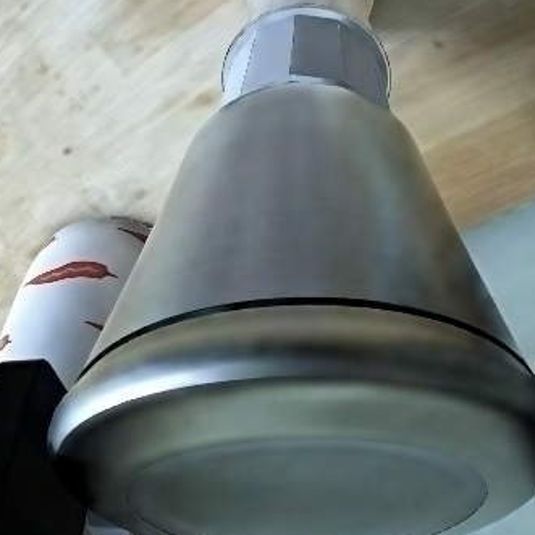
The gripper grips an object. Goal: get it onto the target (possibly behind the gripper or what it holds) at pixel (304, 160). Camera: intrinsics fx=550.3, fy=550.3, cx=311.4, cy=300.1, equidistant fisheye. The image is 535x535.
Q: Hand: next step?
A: Move the object 3.6 mm away from the viewer. Then guide it straight on.

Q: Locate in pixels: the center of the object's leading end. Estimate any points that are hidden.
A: (302, 190)

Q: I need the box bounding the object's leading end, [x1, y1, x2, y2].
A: [181, 81, 424, 274]

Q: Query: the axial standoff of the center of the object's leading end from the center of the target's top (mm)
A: 16.2

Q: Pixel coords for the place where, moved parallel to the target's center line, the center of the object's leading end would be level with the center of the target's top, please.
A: (304, 146)

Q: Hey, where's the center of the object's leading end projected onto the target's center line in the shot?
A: (303, 205)
